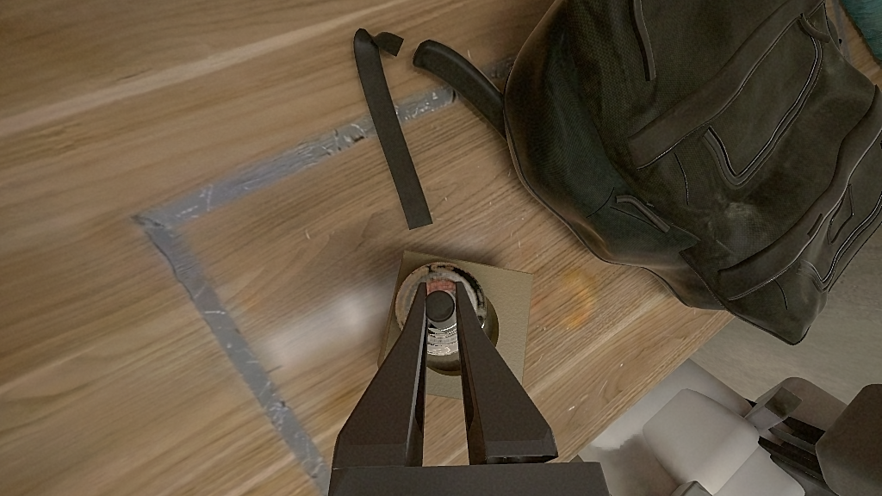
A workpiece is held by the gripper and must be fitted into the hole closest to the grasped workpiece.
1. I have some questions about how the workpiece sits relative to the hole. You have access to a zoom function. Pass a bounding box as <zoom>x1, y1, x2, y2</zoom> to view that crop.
<zoom>360, 170, 600, 410</zoom>
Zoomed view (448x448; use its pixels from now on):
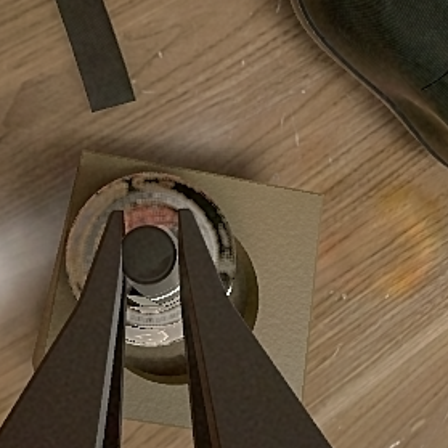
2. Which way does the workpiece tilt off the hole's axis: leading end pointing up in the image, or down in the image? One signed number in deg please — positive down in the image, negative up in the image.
-1
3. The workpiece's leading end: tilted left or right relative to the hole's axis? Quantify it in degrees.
right, 7 degrees
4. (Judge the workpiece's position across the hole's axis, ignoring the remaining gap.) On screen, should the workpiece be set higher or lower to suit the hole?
lower
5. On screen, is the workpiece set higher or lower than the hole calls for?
higher
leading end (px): [150, 256]
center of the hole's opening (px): [176, 294]
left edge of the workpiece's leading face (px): [66, 256]
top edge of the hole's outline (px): [175, 209]
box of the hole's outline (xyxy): [91, 209, 258, 384]
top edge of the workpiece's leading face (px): [150, 172]
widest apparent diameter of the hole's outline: 175 px
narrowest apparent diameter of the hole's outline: 167 px
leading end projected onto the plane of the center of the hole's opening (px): [149, 257]
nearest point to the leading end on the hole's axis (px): [179, 295]
